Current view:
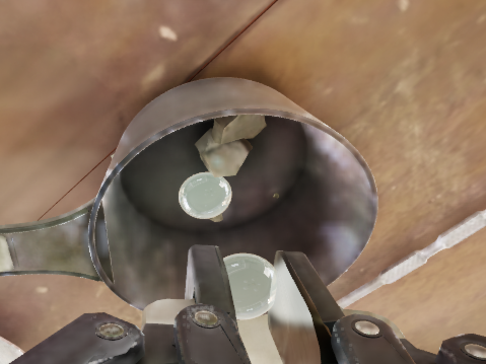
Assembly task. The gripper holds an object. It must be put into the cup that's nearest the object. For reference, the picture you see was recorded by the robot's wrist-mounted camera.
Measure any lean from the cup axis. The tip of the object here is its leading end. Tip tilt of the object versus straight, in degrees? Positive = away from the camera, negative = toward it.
+10°

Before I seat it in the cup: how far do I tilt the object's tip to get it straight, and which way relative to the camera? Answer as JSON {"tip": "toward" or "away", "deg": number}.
{"tip": "toward", "deg": 10}

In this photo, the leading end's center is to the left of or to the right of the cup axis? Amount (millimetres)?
Left, 1 mm

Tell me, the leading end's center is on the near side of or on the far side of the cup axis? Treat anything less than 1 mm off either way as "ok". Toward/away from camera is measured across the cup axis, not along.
Near side

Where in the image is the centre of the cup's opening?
(233, 231)

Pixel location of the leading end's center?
(240, 279)

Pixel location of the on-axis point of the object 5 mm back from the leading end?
(243, 290)

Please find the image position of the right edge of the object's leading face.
(274, 271)

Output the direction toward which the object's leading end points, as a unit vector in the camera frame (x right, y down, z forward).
[0.04, -0.44, 0.90]

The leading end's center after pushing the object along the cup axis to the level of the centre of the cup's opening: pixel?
(222, 207)

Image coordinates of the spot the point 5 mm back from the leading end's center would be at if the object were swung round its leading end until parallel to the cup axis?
(244, 292)

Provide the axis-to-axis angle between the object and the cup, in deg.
10°

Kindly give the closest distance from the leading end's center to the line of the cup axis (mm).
10 mm
